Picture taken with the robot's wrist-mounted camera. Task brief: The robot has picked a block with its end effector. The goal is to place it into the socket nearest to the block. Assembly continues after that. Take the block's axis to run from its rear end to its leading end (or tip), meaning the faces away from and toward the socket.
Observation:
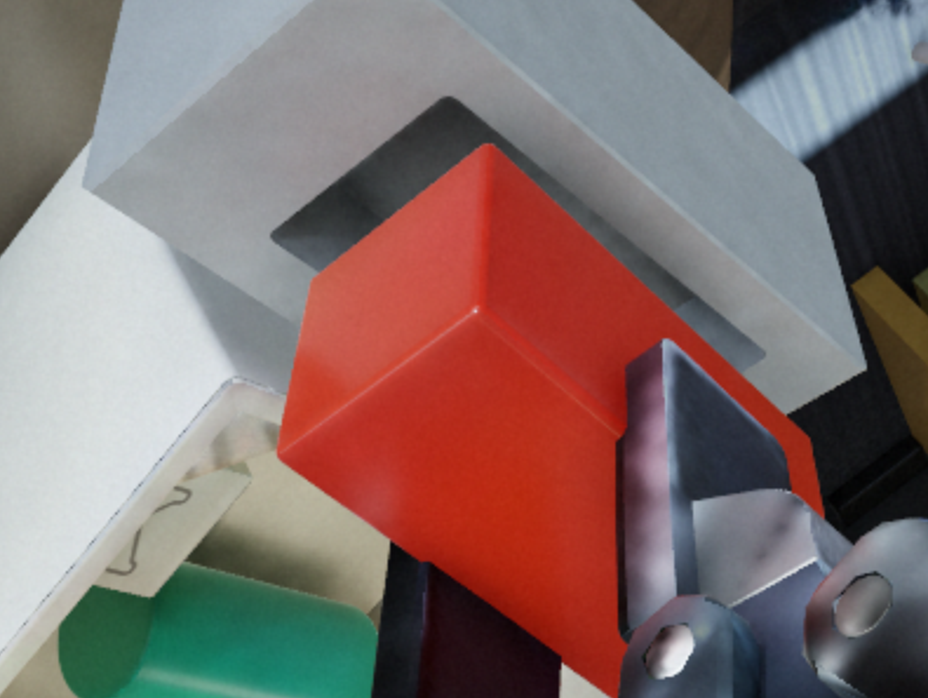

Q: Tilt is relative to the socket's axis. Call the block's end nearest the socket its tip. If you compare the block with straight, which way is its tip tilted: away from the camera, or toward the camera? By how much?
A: Away from the camera, 8 degrees
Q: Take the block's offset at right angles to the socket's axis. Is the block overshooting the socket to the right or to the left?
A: right
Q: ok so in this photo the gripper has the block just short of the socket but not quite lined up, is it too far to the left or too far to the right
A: too far to the right
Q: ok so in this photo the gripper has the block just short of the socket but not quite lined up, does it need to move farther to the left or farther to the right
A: farther to the left
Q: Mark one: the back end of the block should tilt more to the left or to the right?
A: right
